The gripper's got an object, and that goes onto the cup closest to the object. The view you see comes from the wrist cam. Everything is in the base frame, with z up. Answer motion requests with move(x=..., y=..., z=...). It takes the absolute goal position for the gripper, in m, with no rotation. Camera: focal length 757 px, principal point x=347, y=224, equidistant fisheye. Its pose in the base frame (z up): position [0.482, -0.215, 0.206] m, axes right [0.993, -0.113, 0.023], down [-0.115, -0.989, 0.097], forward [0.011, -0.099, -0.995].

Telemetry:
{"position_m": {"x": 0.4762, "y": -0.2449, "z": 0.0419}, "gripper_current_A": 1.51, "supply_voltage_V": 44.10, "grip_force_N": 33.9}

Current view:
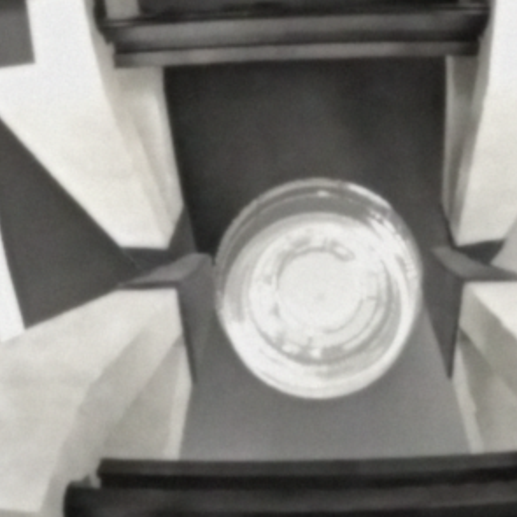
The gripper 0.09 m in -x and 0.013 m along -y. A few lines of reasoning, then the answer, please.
Now at {"x": 0.4762, "y": -0.2449, "z": 0.0419}
Move by {"x": -0.0900, "y": -0.0130, "z": 0.0000}
x: 0.4762 - 0.0900 = 0.3862
y: -0.2449 - 0.0130 = -0.2579
z: 0.0419 + 0.0000 = 0.0419
=> move(x=0.3862, y=-0.2579, z=0.0419)
